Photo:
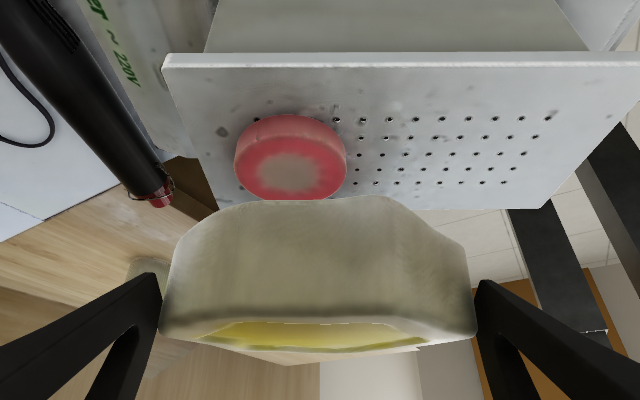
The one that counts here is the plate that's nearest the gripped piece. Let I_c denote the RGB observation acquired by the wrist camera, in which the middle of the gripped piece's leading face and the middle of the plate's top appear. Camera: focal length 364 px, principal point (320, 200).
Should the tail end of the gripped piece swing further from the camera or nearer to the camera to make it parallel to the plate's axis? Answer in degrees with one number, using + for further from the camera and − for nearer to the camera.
-6
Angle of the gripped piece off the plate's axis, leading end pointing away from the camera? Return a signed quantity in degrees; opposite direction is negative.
-6
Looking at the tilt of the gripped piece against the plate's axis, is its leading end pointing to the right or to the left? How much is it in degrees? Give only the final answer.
right, 2°
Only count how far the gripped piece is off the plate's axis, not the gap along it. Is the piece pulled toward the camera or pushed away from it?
pulled
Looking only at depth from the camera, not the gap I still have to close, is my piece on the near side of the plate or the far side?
It's on the near side.
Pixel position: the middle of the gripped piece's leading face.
(318, 251)
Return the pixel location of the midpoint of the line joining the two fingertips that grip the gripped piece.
(317, 291)
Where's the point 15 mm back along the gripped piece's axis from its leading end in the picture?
(318, 294)
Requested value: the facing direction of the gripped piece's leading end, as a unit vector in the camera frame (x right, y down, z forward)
[0.01, -0.88, 0.47]
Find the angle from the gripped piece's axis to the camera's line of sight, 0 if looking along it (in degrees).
70°
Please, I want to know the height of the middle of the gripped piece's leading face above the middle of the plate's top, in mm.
45.1 mm
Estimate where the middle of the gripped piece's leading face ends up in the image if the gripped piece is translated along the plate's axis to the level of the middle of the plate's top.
(318, 153)
